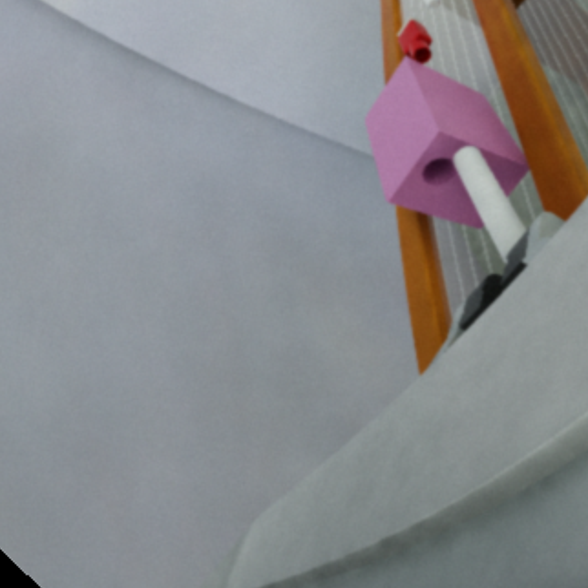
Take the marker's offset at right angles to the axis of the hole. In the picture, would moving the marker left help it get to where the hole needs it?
Yes

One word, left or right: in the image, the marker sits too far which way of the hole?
right

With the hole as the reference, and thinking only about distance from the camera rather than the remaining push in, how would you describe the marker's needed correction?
Further from the camera

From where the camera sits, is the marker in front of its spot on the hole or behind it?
in front
